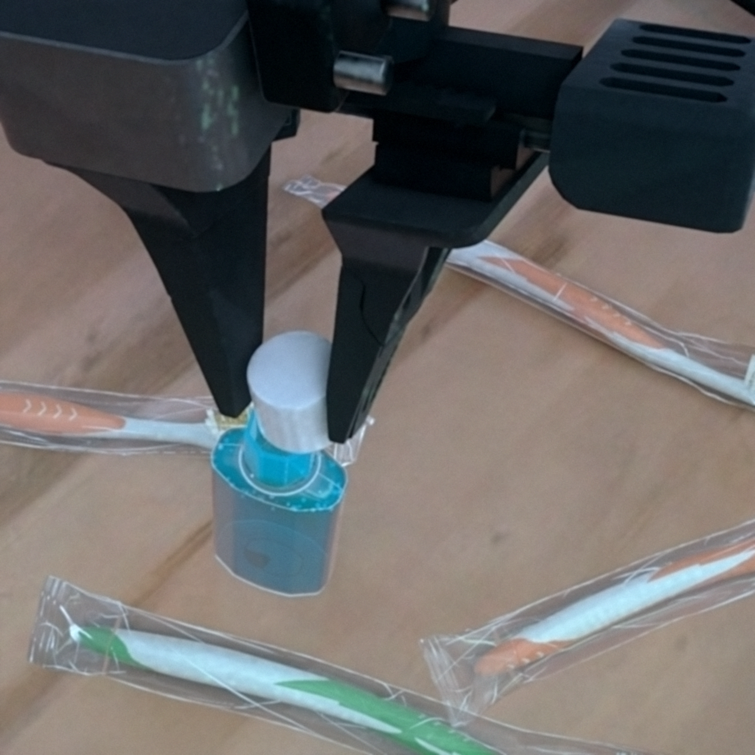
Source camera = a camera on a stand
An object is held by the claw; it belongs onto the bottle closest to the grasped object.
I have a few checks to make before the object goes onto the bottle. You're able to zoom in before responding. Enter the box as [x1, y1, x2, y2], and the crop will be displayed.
[170, 300, 400, 530]
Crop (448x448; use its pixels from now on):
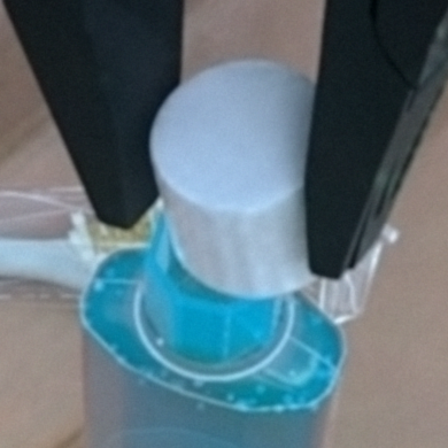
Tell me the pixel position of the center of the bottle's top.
(217, 250)
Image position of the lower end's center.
(264, 219)
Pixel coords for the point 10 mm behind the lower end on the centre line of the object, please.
(252, 172)
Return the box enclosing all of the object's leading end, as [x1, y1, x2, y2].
[171, 142, 357, 299]
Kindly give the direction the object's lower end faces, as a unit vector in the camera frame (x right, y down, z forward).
[0.09, 0.58, 0.81]
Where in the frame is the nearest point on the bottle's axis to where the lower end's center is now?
(218, 230)
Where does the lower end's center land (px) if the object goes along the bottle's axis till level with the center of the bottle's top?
(262, 239)
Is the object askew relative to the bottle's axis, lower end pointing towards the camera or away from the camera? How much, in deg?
6 deg towards
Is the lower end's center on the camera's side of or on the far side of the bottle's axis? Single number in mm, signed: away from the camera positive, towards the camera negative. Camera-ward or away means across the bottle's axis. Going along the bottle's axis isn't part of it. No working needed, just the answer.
2.0
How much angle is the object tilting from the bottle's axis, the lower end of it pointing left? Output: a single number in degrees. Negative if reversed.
-11
